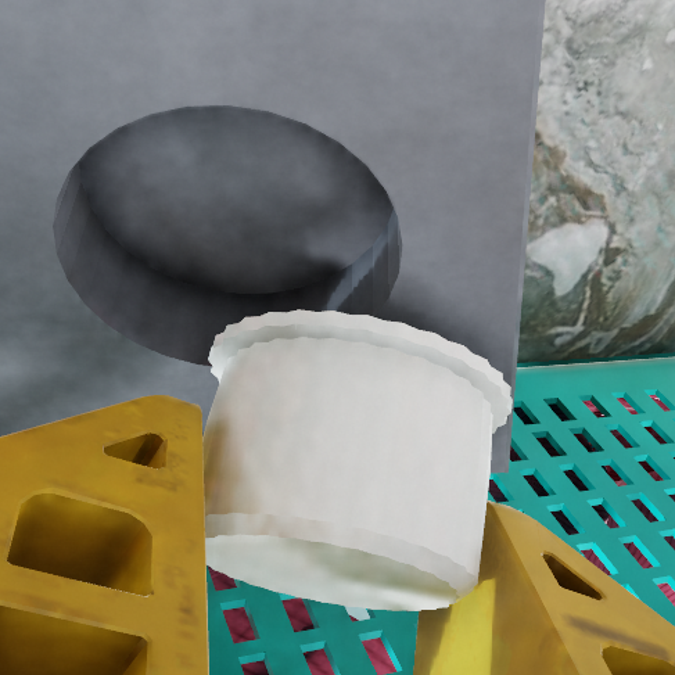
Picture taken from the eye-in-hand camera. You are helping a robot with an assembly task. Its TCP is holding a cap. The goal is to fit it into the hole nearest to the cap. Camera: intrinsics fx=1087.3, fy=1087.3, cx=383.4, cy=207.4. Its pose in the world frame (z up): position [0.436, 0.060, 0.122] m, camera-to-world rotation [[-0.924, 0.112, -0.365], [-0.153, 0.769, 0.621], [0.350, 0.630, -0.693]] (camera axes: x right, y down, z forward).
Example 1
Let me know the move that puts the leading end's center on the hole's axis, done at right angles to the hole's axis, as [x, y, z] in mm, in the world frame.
[14.6, -10.8, -5.4]
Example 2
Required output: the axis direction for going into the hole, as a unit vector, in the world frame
[-0.35, 0.00, -0.94]
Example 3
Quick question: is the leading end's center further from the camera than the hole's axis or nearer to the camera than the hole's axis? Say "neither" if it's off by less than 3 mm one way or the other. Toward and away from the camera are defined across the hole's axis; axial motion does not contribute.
Further
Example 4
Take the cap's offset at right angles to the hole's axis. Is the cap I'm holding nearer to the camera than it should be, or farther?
It's farther than it should be.
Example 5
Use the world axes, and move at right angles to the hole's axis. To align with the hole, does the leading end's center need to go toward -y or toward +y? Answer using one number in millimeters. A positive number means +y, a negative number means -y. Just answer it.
-10.8
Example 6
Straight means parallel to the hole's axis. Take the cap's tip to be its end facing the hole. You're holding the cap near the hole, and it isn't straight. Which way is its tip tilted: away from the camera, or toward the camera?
toward
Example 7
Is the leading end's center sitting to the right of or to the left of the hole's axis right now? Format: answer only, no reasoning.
Right
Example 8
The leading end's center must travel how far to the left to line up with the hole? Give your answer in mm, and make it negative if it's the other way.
15.0
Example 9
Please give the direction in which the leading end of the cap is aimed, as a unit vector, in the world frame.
[-0.43, -0.36, -0.83]
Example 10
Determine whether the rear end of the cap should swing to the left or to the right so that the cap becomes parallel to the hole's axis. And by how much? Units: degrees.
8° right
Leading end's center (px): (360, 379)
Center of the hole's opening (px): (229, 250)
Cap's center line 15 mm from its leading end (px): (335, 515)
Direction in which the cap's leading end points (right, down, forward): [0.16, -0.85, 0.51]
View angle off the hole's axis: 42°
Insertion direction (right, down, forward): [-0.01, -0.63, 0.78]
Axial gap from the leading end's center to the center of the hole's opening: 6.5 mm
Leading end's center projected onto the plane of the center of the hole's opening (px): (361, 336)
